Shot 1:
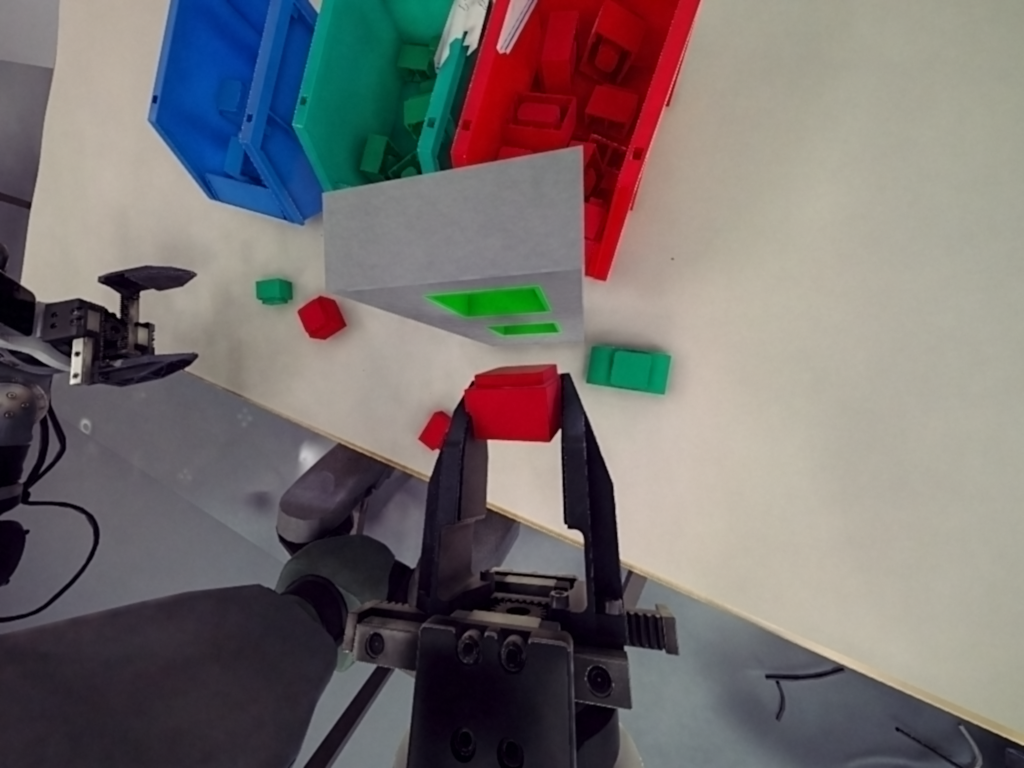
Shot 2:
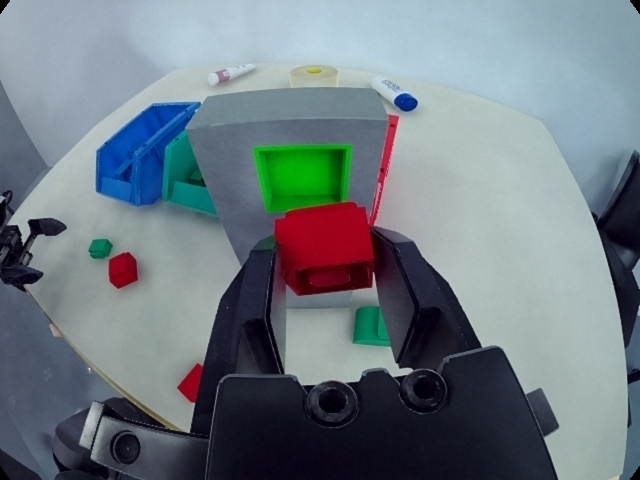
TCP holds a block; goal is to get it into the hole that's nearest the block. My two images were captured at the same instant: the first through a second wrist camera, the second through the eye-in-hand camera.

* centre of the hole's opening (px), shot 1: (495,304)
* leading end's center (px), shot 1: (517,369)
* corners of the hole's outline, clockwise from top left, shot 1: (430,296), (533,288), (546,311), (468,316)
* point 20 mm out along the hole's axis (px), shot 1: (496,356)
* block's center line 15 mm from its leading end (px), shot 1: (520,407)
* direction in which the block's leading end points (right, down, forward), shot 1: [-0.10, -0.98, -0.16]
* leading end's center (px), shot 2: (324,223)
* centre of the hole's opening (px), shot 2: (304,181)
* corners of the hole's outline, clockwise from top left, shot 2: (258,151), (346,148), (341,208), (269,209)
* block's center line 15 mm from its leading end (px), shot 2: (327,259)
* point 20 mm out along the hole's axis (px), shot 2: (303,214)
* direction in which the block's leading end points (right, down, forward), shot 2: [-0.06, -0.89, 0.46]
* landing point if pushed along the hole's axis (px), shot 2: (322,180)
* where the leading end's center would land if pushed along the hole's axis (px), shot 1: (515,302)

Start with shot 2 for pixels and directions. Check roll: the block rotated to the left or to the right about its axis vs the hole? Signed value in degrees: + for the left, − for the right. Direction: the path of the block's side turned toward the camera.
10

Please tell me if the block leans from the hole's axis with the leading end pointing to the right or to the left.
left

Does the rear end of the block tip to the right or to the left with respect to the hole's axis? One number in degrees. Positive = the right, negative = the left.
3

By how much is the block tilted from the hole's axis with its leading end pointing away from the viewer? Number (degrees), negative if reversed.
-9

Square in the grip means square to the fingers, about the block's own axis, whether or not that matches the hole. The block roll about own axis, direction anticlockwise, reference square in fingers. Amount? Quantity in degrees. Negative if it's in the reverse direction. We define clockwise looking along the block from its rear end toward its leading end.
9

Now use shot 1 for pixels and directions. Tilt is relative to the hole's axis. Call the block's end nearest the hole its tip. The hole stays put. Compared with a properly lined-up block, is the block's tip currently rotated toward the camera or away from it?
The tip is rotated 8° toward the camera.
